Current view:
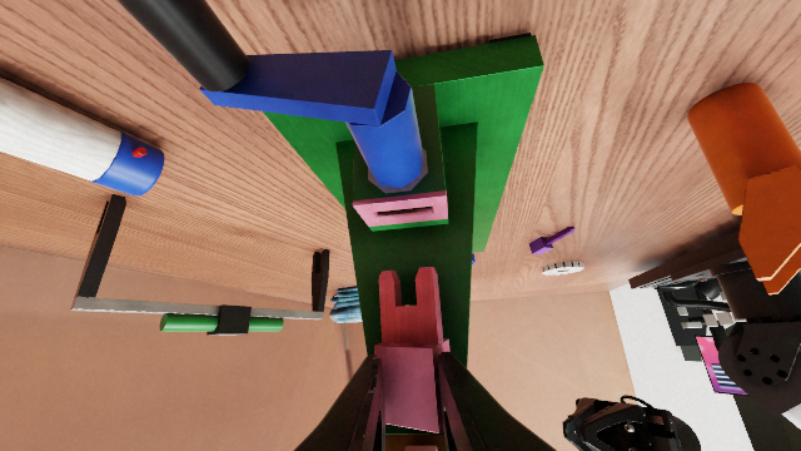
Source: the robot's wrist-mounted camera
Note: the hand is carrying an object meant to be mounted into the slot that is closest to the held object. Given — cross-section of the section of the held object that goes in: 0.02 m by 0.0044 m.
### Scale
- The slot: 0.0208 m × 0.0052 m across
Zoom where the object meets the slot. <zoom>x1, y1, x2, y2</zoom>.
<zoom>240, 61, 630, 451</zoom>
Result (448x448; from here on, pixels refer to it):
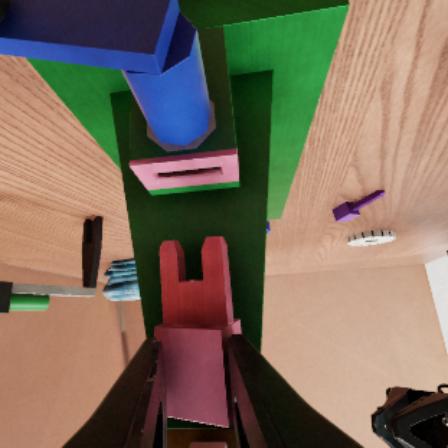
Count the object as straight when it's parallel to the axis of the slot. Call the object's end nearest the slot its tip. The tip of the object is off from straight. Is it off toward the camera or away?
toward
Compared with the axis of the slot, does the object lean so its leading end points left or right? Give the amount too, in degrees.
1° left
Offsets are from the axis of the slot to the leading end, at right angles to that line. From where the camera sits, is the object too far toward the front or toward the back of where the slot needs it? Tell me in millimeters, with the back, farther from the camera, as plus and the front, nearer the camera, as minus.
-1.7 mm
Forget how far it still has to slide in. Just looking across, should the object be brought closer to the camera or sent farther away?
farther away
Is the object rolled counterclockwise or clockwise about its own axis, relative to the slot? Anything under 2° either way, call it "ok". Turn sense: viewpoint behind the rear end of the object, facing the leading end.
counterclockwise
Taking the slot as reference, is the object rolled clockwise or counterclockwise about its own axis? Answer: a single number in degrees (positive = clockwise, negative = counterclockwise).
-20
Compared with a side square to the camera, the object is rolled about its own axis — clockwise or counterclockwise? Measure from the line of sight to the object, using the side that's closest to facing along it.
counterclockwise
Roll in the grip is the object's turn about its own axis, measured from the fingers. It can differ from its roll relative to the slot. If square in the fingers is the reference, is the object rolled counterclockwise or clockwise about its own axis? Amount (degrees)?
28° counterclockwise
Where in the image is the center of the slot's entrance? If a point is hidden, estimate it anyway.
[187, 174]
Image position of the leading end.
[191, 238]
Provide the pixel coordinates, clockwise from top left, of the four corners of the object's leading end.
[159, 241], [219, 235], [225, 236], [166, 241]
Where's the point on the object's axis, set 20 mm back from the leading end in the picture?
[196, 311]
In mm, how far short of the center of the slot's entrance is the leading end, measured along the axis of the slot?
21.1 mm
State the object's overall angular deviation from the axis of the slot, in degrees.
10
